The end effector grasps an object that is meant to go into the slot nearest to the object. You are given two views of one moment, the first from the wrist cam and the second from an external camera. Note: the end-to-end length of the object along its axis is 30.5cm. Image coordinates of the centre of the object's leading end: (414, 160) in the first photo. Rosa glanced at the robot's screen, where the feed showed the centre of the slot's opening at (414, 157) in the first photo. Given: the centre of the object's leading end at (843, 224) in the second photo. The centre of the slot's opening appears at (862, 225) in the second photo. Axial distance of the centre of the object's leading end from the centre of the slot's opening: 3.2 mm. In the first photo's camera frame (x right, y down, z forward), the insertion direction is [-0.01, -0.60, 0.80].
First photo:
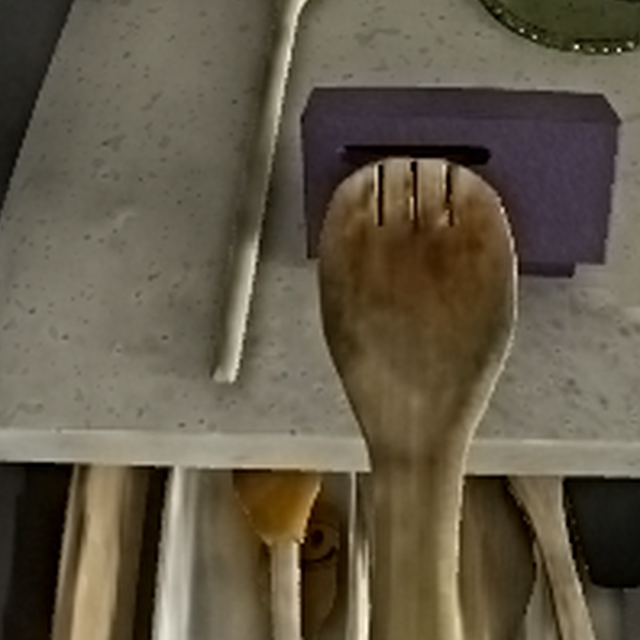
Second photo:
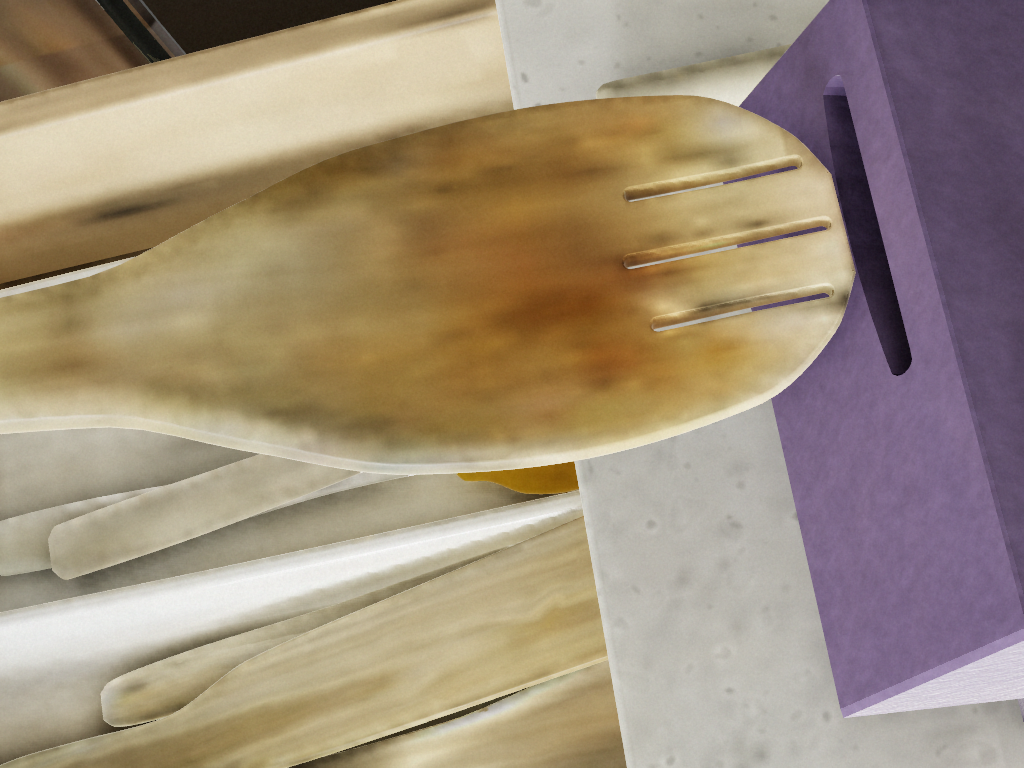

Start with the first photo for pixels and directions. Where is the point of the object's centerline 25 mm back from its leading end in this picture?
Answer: (413, 216)
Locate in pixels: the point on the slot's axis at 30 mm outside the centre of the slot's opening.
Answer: (413, 192)
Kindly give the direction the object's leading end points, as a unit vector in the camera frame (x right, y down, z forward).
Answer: [-0.01, -0.85, 0.52]
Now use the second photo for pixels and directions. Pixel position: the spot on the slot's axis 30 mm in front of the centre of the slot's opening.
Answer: (675, 224)
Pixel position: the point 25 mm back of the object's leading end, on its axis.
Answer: (672, 253)
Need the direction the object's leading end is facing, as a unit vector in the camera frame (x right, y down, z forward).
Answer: [0.99, -0.17, 0.01]
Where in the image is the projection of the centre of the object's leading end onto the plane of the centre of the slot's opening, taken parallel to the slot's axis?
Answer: (862, 224)
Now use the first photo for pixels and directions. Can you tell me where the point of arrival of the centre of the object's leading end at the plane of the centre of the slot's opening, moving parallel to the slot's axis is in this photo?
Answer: (414, 156)
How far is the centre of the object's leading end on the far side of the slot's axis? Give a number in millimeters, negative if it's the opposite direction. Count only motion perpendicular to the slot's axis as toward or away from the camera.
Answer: -0.2
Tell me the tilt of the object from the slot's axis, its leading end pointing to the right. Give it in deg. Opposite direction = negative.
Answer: -1
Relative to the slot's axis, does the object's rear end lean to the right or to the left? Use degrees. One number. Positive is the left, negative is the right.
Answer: -1
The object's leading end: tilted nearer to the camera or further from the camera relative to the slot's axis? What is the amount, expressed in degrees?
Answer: 22 degrees nearer
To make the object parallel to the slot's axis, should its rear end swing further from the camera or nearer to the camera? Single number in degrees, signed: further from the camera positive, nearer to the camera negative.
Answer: -22
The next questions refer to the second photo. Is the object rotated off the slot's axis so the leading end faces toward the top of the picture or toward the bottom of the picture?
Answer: Up
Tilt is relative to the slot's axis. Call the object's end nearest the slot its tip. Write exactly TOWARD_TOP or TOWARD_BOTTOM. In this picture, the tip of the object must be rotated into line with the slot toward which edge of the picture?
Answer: TOWARD_BOTTOM
